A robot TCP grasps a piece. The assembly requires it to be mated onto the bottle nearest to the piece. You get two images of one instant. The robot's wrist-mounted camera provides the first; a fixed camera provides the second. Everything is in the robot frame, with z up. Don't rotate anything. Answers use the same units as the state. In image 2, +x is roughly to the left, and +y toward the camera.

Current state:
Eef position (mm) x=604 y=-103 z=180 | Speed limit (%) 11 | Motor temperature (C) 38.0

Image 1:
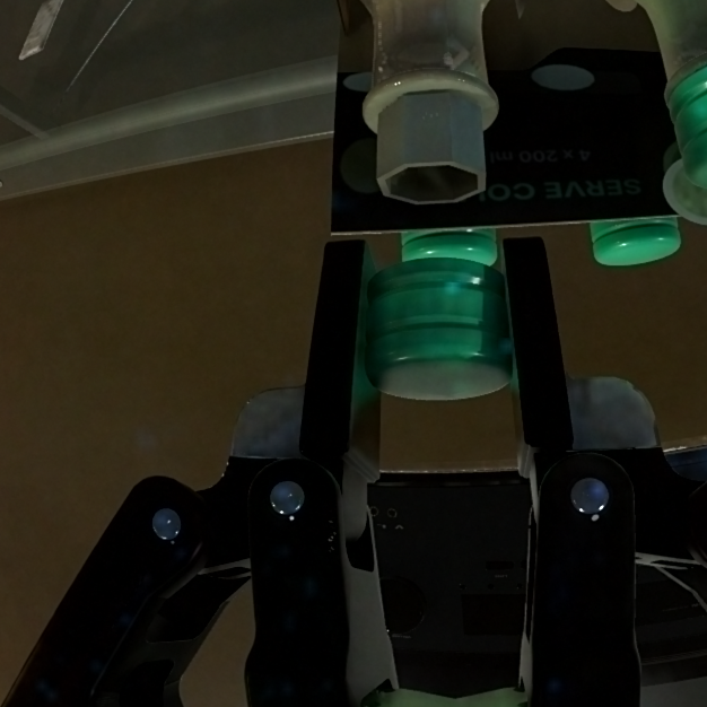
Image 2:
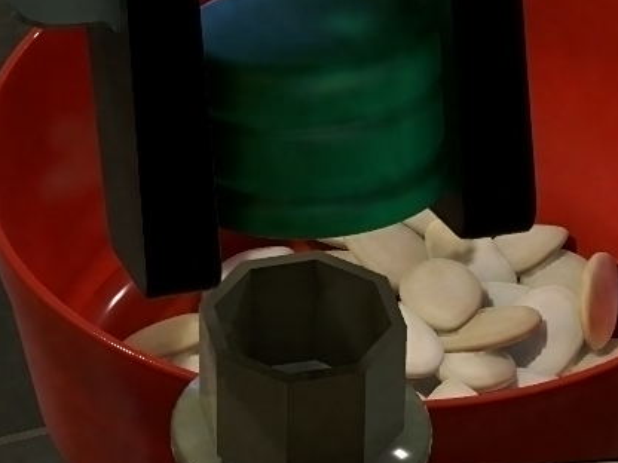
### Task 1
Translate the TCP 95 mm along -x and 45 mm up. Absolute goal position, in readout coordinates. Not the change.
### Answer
x=509 y=-103 z=225
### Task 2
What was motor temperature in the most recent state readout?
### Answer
38.0 C
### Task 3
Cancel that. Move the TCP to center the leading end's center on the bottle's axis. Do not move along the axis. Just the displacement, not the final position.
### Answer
x=1 y=-4 z=0
